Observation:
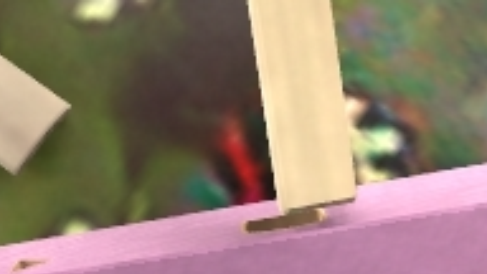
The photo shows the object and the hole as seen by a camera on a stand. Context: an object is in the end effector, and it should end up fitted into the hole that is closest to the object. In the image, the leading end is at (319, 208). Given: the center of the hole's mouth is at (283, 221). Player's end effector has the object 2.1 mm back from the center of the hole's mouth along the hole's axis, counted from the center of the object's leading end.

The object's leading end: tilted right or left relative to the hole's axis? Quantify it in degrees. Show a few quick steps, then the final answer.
Leading end at (319, 208)
20 mm back along its center line: (295, 51)
If it were straight, that would be at (299, 49)
The difference has a component of 3.9 px left
At about 8.24 px/mm, that's 3.9 / 8.24 = 0.5 mm
Its rear end leans asin(0.5 / 20) = 1° that way, so its leading end points right
So: 1° right
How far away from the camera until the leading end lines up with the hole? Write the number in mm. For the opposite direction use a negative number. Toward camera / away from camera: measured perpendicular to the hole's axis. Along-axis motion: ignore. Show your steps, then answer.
Leading end at (319, 208), hole at (283, 221)
Gap along the axis ≈ 2.1 mm
Pushed straight in, it lands at (321, 224)
Its miss has a component of 8.2 px closer to the camera
Scale that way ≈ 1.82 px/mm
Offset = 8.2 / 1.82 = 4.5 mm
So: 4.5
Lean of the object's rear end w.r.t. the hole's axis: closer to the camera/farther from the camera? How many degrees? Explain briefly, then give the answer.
If it were straight, the object would be seen about 77° from end-on
It's seen about 89° from end-on
Its rear end leans 89 - 77 = 12° farther from the camera, so its leading end points closer to the camera
So: 12° farther
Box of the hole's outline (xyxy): [244, 210, 322, 232]
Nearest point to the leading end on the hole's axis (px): (281, 206)
